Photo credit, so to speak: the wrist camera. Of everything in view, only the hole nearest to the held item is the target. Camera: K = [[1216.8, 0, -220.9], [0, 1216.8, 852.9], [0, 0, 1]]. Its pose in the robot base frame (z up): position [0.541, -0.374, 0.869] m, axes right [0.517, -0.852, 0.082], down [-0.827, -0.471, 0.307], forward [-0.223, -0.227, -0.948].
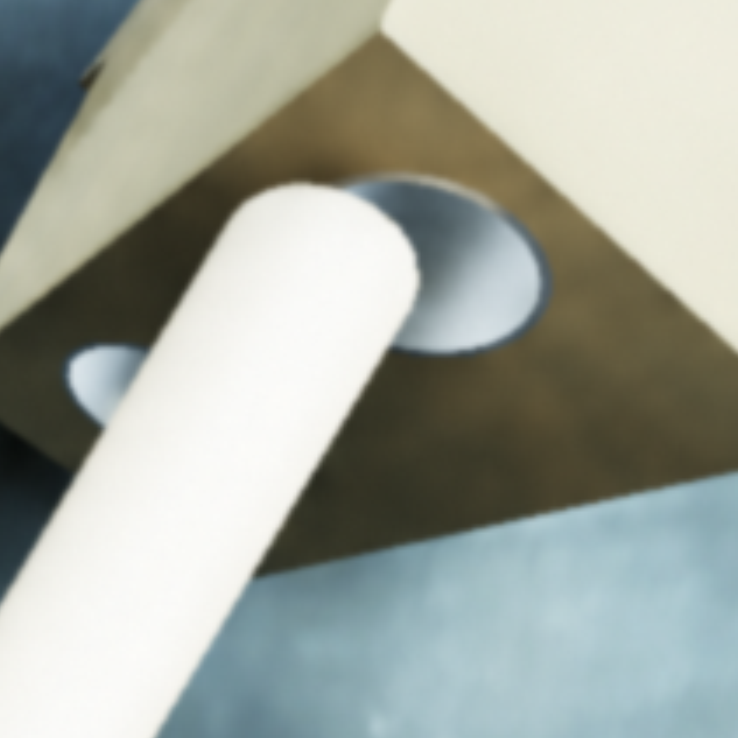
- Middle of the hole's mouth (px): (409, 272)
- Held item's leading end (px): (331, 239)
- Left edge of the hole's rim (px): (294, 230)
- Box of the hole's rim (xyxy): [291, 181, 539, 351]
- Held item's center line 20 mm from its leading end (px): (195, 475)
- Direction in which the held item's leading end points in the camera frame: [0.50, -0.87, -0.02]
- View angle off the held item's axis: 58°
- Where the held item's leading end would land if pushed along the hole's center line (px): (340, 222)
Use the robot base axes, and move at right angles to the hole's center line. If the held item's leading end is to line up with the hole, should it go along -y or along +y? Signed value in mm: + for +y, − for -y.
-7
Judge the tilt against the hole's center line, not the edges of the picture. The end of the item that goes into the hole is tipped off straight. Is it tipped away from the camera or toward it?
toward
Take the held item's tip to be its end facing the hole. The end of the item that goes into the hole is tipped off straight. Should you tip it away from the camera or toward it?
away
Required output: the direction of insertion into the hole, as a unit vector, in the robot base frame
[0.96, 0.00, -0.28]
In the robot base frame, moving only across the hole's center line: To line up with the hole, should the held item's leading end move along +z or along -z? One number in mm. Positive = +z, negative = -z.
0
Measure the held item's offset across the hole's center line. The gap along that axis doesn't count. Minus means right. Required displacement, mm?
-6 mm
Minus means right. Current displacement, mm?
6 mm
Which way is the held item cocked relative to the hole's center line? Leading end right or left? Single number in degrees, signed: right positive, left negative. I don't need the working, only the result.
2
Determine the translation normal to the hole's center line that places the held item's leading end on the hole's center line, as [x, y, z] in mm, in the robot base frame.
[0.1, -6.6, 0.3]
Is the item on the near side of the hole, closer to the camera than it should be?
Yes
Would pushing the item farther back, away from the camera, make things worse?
No
